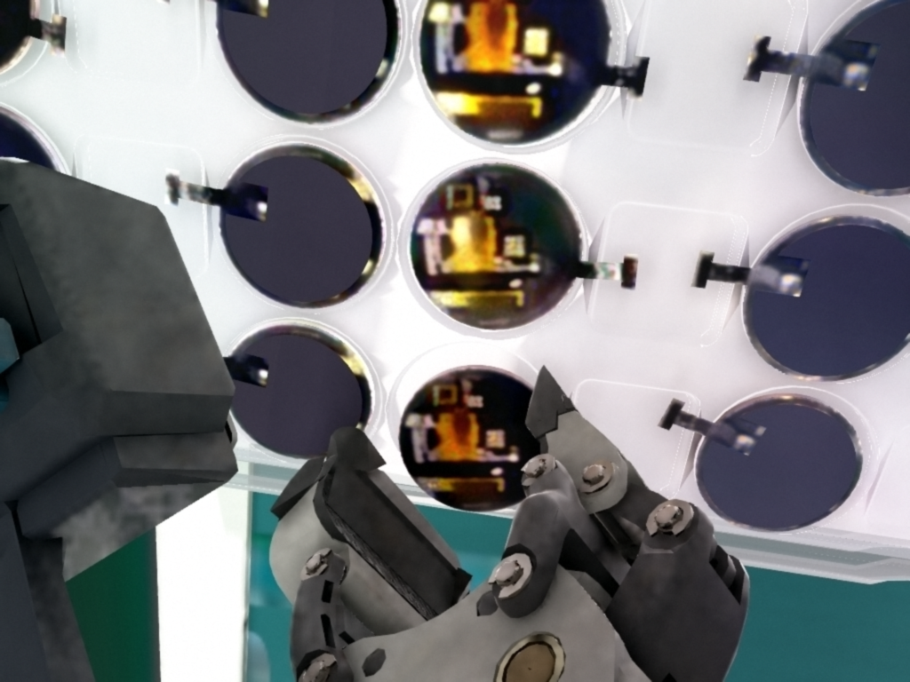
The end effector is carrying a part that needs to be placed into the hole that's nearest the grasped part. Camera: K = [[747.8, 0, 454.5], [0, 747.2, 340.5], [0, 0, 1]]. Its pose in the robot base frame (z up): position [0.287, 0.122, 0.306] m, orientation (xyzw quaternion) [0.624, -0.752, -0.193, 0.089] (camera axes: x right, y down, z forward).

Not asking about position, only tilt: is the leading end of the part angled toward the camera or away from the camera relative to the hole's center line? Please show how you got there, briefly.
If it were straight, the part would be seen about 31° from end-on
It's seen about 26° from end-on
Its tail end leans 31 - 26 = 5° toward the camera, so its leading end points away from the camera
=> away
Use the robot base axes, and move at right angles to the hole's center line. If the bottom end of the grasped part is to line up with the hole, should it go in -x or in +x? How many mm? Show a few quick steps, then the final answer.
Move right ≈ -2.7 mm, along [-0.33, -0.94, 0.00]
Move away from the camera ≈ -3.3 mm, along [-0.94, 0.33, 0.00]
x: -2.7 × -0.33 + -3.3 × -0.94 = 4.0 mm
=> +x, 4.0 mm
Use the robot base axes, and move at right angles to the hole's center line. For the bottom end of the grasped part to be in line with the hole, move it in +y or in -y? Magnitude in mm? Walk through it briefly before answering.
Move right ≈ -2.7 mm, along [-0.33, -0.94, 0.00]
Move away from the camera ≈ -3.3 mm, along [-0.94, 0.33, 0.00]
y: -2.7 × -0.94 + -3.3 × 0.33 = 1.4 mm
=> +y, 1.4 mm
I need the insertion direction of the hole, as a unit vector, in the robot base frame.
[0.00, 0.00, -1.00]
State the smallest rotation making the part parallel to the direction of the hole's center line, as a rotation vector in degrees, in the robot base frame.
[-2, -5, 0]
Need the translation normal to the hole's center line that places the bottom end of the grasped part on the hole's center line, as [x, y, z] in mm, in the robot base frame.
[4.0, 1.5, 0.0]
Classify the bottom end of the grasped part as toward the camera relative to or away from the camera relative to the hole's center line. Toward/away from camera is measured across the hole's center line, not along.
away
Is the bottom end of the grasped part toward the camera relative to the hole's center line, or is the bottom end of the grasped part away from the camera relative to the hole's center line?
away
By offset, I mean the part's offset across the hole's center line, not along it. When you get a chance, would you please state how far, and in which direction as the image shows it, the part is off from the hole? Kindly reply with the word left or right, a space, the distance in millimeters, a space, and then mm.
right 2.7 mm
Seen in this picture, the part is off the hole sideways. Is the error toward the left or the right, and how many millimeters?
Toward the right, 2.7 mm
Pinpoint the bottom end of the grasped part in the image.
[477, 438]
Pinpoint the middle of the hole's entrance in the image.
[471, 419]
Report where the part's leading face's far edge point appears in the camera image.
[466, 506]
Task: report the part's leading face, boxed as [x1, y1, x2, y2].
[399, 363, 557, 507]
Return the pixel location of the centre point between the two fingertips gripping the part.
[477, 437]
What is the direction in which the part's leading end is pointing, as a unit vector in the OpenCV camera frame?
[0.09, -0.32, 0.94]
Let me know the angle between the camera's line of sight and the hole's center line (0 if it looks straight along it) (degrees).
30°
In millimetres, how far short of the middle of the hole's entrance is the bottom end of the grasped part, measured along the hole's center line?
4.2 mm
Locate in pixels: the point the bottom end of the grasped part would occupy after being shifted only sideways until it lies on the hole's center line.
[470, 426]
